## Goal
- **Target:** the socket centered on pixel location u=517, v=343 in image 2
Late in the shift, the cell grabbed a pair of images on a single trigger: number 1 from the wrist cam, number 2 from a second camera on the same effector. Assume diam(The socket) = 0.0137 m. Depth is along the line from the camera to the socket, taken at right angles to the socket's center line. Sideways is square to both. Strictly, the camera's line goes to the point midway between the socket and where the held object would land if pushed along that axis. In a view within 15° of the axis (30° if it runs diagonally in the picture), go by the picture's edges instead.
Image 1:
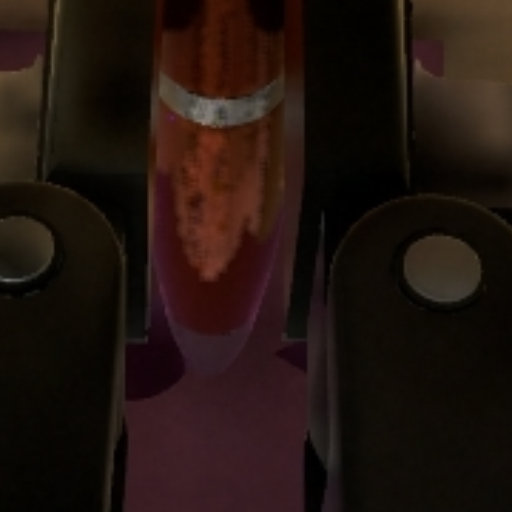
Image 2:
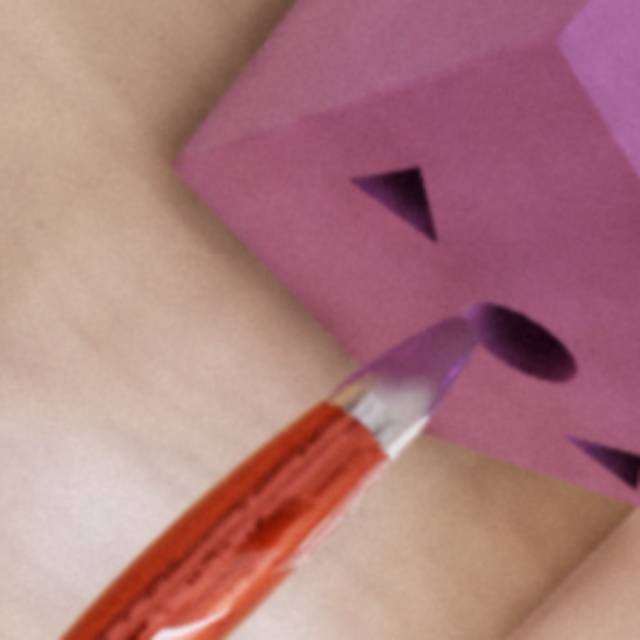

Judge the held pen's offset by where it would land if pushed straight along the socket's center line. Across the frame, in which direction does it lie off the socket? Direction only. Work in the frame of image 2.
left
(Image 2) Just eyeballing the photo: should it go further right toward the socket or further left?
It should go further right.
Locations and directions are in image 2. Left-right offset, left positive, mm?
5.0 mm
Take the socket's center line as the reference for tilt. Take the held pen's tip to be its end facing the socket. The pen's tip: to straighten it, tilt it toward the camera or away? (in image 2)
Toward, by 4°.
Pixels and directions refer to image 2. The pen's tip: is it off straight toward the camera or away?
Away, by 4°.
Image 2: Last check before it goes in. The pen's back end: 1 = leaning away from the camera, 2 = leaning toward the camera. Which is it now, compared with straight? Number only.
2
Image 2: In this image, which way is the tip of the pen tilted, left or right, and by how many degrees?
Right, 5 degrees
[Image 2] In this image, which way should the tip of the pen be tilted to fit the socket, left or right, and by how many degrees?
Left, 5 degrees
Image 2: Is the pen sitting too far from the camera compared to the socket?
No
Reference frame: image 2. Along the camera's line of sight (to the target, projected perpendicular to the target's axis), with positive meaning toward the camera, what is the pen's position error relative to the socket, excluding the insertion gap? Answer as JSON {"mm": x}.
{"mm": 8.9}
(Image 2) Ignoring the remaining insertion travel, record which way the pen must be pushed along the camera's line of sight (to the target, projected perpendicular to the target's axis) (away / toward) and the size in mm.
Away, 8.9 mm
